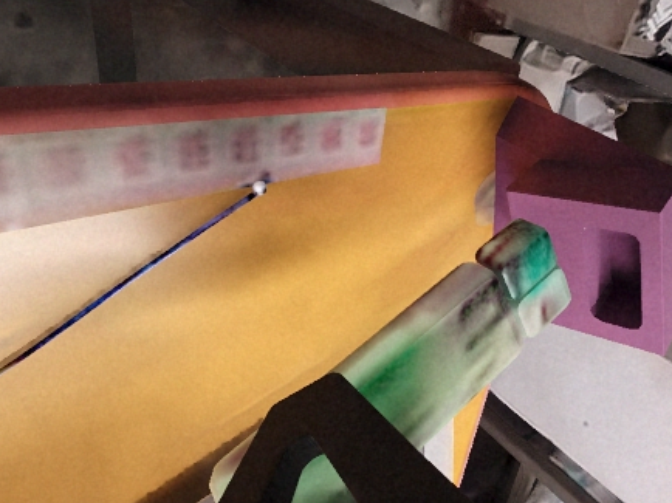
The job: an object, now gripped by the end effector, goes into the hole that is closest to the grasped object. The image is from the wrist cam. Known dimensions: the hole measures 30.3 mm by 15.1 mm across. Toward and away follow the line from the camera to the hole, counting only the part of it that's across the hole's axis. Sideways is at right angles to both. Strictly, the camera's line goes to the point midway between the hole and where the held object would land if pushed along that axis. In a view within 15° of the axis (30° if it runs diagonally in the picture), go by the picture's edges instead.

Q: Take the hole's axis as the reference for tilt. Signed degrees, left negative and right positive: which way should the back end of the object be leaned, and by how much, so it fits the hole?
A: +8.0°

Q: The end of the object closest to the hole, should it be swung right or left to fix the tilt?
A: It should be swung left.

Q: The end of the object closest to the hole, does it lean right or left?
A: It leans right.

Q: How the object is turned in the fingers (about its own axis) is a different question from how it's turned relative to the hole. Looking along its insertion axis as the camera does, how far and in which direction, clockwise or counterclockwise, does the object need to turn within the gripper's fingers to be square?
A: It needs to turn 2.7° counterclockwise in the fingers.

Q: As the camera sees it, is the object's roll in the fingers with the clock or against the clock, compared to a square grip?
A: with the clock

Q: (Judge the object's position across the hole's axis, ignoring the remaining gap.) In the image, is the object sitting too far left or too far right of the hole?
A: Left

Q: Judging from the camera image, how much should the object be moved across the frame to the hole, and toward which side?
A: 15.5 mm toward the right

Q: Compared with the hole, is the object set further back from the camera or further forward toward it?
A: Further forward

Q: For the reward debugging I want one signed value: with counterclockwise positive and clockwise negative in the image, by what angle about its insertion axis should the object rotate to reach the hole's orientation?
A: -2.0°

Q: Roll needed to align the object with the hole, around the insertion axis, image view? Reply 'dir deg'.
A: cw 2.0

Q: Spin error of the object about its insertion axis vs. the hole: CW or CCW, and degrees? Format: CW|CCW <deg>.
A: CCW 2.0

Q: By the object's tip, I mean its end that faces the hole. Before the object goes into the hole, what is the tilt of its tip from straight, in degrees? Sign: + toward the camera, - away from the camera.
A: +18.2°
